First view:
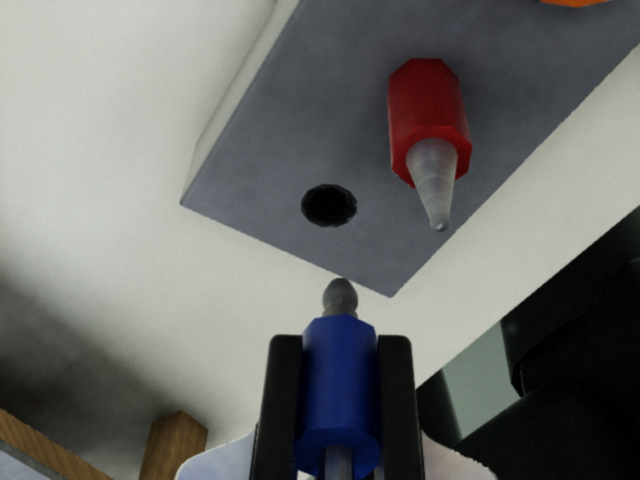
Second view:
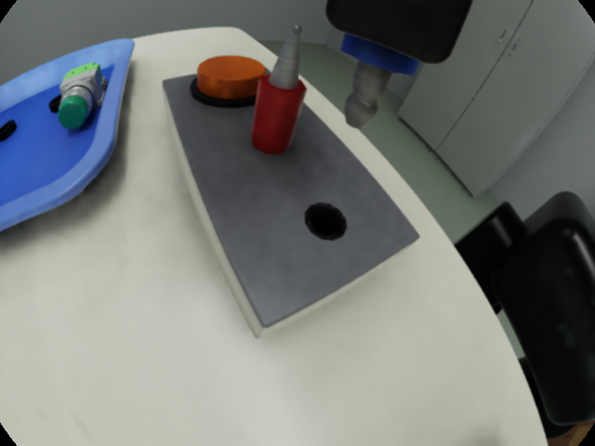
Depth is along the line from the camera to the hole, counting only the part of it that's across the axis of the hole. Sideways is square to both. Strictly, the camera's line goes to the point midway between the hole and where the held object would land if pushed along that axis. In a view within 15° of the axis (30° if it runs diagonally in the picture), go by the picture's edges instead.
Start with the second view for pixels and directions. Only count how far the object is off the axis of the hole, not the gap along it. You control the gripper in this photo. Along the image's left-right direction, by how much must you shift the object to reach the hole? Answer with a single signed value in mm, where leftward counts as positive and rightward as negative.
-5 mm
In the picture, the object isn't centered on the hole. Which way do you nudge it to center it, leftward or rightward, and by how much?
Rightward, 5 mm
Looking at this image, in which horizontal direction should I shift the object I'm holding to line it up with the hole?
To the right.
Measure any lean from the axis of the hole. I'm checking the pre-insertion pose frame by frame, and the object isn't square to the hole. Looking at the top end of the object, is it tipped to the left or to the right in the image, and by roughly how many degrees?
To the left, about 4.6°
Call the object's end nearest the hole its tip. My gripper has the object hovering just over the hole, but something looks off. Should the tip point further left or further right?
Further left.
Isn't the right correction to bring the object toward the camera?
Yes
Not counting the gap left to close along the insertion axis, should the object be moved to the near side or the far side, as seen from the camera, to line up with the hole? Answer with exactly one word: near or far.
near
